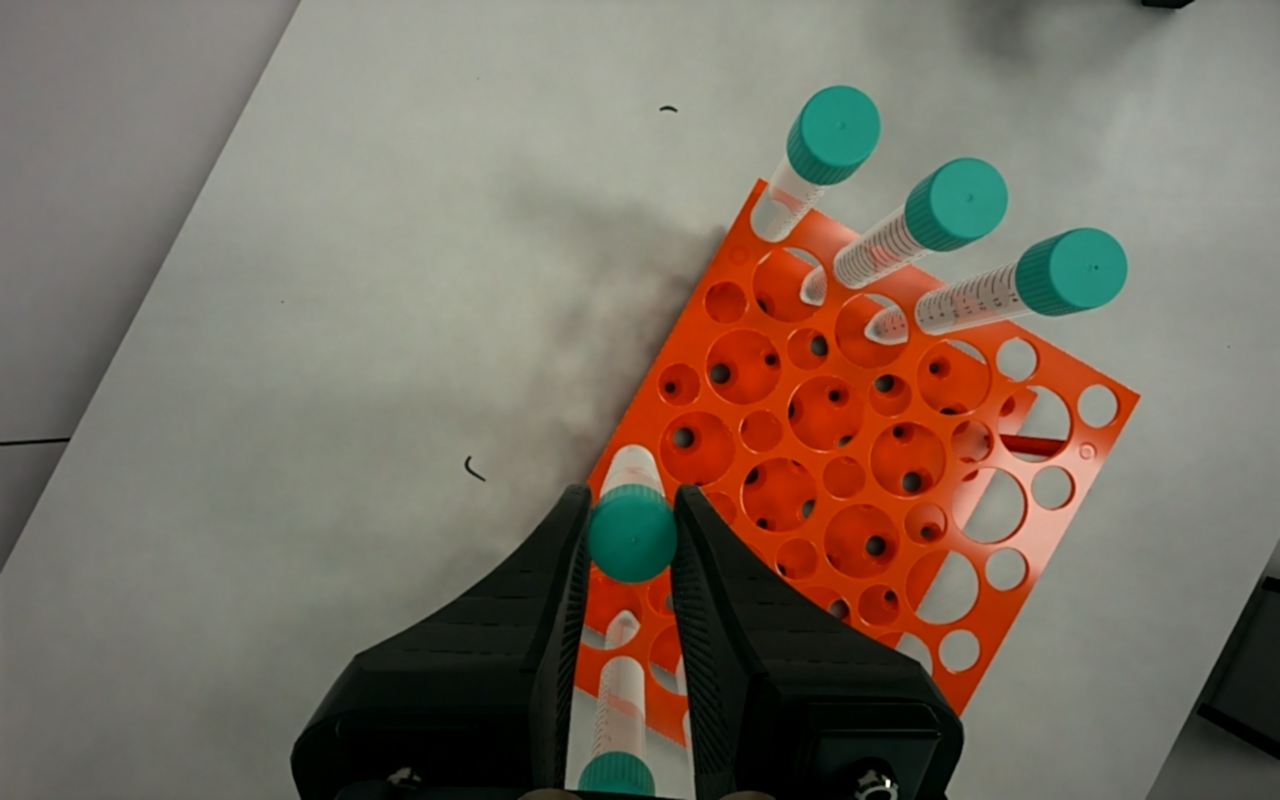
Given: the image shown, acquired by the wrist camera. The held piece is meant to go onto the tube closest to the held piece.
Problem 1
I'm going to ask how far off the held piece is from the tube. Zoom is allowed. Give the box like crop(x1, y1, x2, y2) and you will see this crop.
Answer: crop(570, 450, 740, 620)
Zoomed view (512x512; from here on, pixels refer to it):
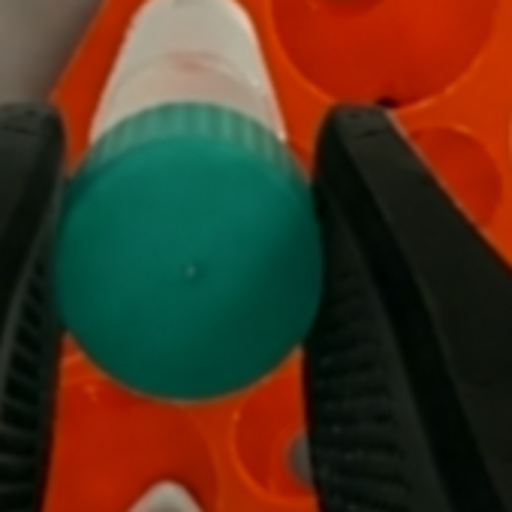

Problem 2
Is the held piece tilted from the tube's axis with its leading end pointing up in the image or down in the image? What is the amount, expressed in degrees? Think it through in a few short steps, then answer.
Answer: Leading end at (188, 226)
10 mm back along its center line: (187, 270)
If it were straight, that would be at (187, 261)
The difference has a component of 9.0 px down in the image
At about 13.09 px/mm, that's 9.0 / 13.09 = 0.7 mm
Its back end leans asin(0.7 / 10) = 4° that way, so its leading end points up in the image
Answer: 4° up

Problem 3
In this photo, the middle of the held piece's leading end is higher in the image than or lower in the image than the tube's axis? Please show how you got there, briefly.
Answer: Leading end at (188, 226), tube at (187, 148)
Gap along the axis ≈ 2.4 mm
Pushed straight on, it lands at (189, 218)
Its miss has a component of 69.8 px down in the image
Scale that way ≈ 11.75 px/mm
Offset = 69.8 / 11.75 = 5.9 mm
Answer: lower

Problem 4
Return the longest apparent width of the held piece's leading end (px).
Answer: 258

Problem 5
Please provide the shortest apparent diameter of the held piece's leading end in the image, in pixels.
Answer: 250

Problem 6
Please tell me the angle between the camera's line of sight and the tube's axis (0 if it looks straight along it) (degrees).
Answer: 12

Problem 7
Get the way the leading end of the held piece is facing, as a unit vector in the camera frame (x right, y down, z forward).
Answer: [-0.01, -0.07, 1.00]

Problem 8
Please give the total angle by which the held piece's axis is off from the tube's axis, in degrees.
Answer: 4
